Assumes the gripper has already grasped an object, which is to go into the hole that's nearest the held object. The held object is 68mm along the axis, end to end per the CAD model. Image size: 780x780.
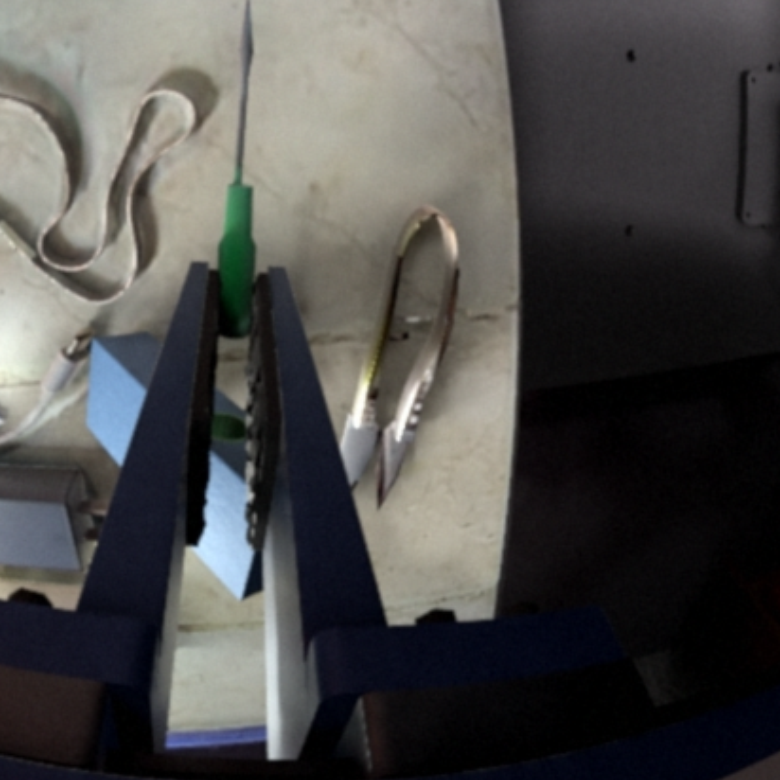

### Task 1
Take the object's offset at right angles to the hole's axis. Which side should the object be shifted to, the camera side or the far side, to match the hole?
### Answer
The far side, 5.8 mm.
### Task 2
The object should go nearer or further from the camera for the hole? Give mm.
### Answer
Further, 5.8 mm.
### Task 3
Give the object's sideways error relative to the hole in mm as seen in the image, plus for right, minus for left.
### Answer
-2.1 mm
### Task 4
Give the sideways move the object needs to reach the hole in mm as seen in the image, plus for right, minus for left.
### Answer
+2.1 mm
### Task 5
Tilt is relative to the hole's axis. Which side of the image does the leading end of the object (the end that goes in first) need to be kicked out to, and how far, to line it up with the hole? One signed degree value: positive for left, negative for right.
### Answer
7°
